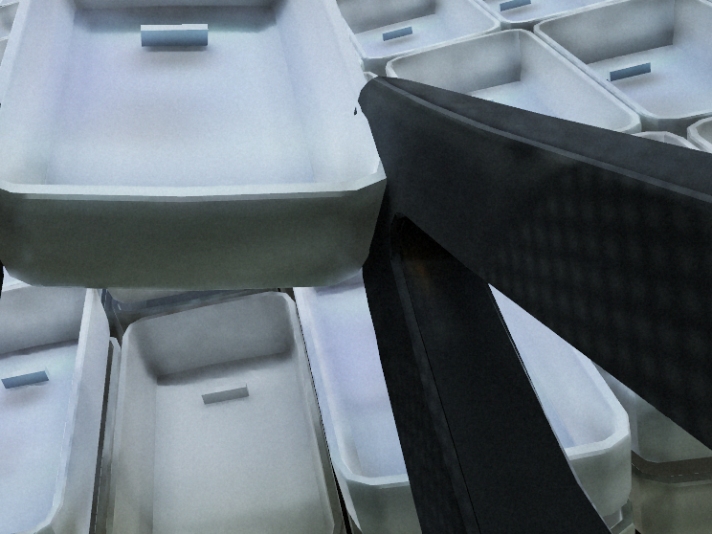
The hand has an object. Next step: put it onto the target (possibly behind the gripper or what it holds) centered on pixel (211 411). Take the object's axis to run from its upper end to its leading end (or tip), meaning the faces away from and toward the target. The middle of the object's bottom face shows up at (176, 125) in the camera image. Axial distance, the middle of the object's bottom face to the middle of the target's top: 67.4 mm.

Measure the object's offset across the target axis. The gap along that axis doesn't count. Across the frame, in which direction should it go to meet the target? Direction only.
left
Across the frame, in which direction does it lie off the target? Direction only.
right
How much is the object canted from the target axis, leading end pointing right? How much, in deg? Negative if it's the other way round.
-12
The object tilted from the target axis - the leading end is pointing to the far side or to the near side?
Far side
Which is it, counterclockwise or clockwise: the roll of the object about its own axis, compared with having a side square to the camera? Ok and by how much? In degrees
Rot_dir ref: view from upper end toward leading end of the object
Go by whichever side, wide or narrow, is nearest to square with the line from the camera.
Counterclockwise, 1°
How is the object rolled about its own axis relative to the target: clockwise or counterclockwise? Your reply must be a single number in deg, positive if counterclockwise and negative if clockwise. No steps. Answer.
-1
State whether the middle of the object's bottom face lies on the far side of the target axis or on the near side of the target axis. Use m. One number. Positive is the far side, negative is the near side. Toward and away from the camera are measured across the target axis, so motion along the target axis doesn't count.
-0.0155
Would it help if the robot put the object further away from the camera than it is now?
Yes
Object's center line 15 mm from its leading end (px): (176, 32)
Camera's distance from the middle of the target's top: 15.1 cm
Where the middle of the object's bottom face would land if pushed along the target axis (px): (284, 465)
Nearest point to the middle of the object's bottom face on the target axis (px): (100, 103)
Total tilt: 20°
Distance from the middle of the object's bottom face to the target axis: 0.0180 m
